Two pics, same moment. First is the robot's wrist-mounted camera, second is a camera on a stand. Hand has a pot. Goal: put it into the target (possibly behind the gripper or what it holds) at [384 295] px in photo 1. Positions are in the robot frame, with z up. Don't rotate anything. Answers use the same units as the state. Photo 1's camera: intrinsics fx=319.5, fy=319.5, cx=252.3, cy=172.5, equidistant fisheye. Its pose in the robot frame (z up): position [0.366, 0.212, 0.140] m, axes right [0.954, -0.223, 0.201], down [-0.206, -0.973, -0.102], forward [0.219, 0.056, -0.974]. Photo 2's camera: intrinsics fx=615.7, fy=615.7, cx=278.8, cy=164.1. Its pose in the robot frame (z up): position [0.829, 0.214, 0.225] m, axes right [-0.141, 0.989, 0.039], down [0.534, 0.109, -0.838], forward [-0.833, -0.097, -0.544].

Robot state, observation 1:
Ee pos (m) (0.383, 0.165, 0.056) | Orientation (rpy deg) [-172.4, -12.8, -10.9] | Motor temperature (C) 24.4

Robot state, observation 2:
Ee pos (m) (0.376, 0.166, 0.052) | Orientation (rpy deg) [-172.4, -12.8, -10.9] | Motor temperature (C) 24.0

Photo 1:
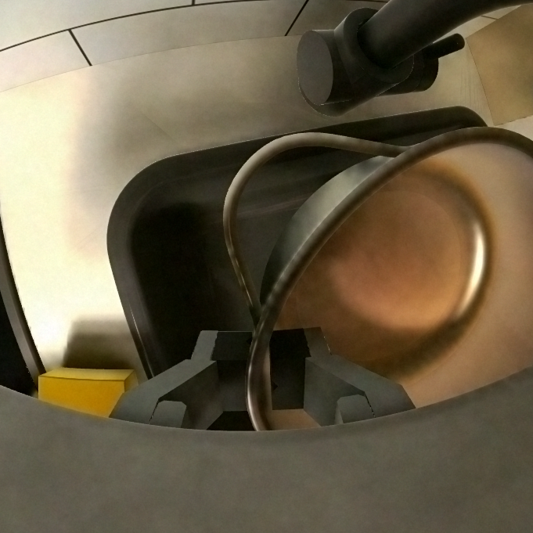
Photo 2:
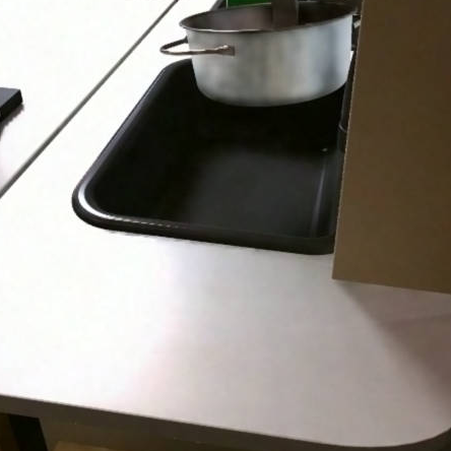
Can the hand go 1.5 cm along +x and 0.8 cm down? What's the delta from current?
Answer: (0.015, 0.000, -0.008)
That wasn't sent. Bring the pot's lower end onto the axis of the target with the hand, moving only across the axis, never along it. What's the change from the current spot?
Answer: (0.014, -0.018, 0.000)
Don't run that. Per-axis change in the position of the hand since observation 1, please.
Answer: (-0.007, 0.001, -0.004)
